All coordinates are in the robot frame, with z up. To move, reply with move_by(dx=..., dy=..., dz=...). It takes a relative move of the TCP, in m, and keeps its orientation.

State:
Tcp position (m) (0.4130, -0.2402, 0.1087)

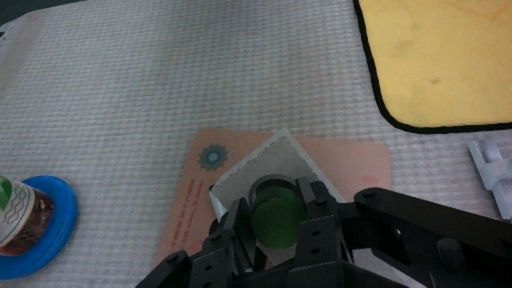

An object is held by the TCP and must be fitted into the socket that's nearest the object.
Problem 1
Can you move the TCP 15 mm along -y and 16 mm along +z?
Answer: move_by(dx=0.0000, dy=-0.0150, dz=0.0160)
